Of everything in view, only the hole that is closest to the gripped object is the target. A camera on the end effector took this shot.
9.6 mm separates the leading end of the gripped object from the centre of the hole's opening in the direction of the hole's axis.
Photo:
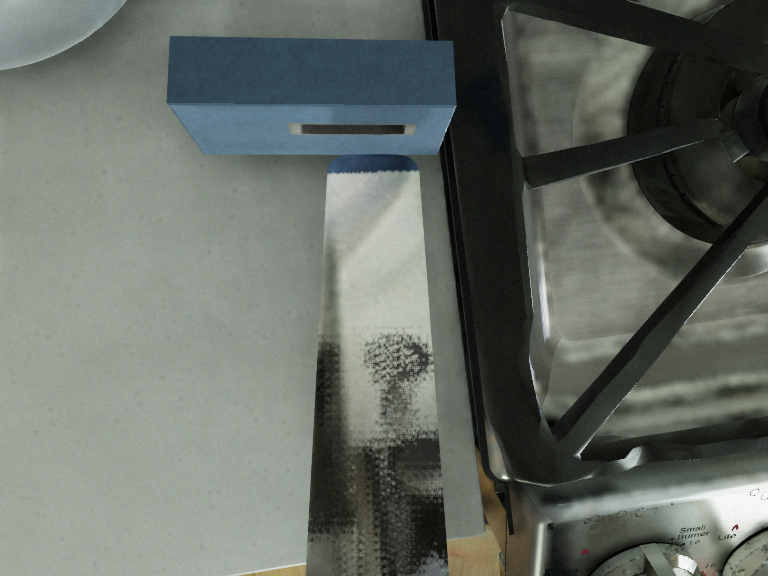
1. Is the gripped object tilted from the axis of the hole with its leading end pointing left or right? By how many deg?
1° right
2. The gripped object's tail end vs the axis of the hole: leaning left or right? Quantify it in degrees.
1° left
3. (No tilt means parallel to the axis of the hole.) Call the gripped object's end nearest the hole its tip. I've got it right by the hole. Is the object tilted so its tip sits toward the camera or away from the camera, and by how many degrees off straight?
Tip away from the camera, 16°
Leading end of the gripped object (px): x=373, y=155
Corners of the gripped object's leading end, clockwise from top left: x=336, y=153, x=409, y=154, x=409, y=156, x=337, y=156
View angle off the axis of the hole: 63°
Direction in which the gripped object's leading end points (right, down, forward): [-0.02, -0.90, 0.43]
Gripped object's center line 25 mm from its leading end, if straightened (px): x=374, y=227
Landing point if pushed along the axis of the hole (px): x=372, y=128
